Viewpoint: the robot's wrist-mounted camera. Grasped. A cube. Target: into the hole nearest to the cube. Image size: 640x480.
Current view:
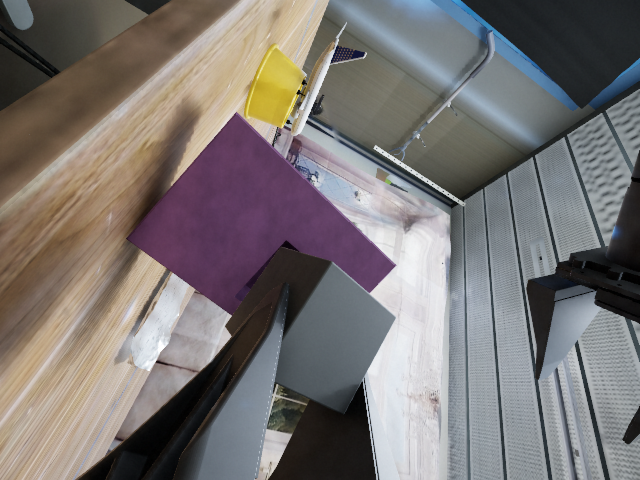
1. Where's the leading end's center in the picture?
[287, 306]
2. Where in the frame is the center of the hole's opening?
[289, 291]
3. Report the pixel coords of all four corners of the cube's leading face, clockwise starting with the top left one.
[280, 245], [337, 291], [293, 363], [223, 326]
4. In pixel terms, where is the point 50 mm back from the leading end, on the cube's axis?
[335, 340]
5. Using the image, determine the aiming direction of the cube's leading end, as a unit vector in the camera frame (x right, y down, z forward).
[-0.53, -0.10, 0.84]
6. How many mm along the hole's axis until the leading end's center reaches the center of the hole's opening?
33.4 mm
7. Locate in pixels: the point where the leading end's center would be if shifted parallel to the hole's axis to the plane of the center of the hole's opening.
[285, 285]
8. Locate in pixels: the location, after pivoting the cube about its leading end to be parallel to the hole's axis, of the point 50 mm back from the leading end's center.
[290, 359]
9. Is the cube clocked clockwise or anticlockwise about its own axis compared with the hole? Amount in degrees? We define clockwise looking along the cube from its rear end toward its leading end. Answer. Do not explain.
Anticlockwise, 2°
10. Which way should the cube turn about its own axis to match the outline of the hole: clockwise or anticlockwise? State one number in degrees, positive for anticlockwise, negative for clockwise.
-2
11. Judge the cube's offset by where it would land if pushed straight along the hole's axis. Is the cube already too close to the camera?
Yes
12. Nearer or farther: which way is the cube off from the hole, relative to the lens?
Nearer
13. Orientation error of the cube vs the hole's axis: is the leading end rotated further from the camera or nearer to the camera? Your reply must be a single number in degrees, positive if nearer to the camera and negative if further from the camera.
-4
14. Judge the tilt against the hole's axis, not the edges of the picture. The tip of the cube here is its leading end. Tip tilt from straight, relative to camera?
4° away from the camera.
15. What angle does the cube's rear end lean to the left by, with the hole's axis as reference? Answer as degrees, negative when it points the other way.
-24
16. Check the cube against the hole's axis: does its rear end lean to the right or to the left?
Right
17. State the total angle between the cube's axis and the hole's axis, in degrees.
24°
